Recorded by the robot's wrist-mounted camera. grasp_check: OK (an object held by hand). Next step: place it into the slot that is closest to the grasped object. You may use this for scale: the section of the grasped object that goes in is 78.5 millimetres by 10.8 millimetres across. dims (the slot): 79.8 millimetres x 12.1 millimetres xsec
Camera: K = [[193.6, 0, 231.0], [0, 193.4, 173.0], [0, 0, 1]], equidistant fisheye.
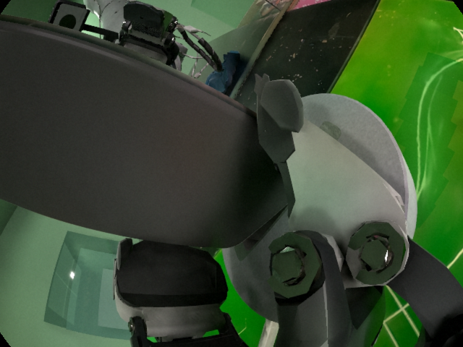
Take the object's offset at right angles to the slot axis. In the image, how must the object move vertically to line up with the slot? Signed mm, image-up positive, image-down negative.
+5.7 mm
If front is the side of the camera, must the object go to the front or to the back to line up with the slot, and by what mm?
To the front, 3.1 mm.
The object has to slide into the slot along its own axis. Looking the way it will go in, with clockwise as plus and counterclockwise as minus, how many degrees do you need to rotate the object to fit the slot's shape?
-9.0°
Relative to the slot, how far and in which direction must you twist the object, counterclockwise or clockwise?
Twist it 9.0° counterclockwise.
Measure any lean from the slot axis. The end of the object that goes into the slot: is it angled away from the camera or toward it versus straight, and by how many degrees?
Away from the camera, 6.1°
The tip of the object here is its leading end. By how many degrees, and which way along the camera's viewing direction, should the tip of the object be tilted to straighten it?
6.1° toward the camera
